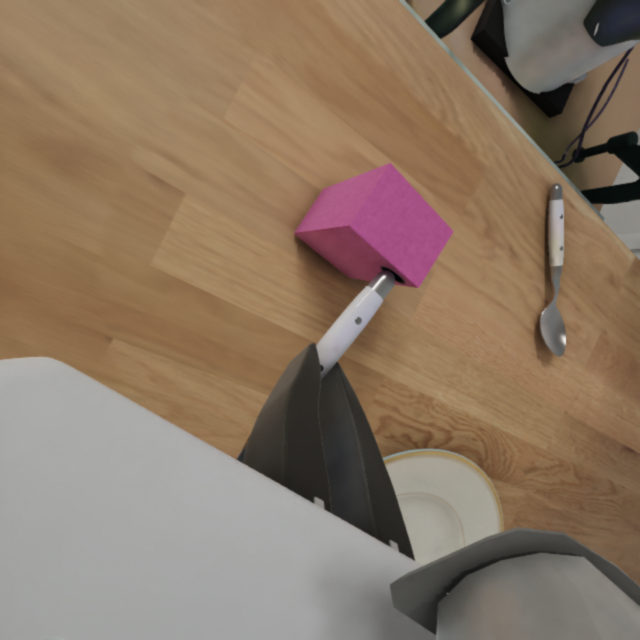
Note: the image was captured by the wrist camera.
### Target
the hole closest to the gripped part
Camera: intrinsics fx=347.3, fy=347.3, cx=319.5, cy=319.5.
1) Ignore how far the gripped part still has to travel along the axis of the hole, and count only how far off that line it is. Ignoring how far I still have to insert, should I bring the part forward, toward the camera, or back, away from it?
I should bring it back.
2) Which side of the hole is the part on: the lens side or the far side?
the lens side
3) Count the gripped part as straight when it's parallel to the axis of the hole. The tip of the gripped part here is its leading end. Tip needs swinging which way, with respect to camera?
Toward the camera.
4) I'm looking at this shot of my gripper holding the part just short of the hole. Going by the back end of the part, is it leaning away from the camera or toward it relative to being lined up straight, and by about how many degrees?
Toward the camera, 2.0°
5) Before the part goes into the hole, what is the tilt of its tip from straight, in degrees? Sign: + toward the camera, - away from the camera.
-2.0°
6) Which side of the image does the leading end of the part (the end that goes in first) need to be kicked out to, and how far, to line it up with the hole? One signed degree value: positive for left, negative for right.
6.6°
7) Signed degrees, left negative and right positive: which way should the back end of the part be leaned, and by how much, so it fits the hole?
+6.6°
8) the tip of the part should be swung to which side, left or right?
left
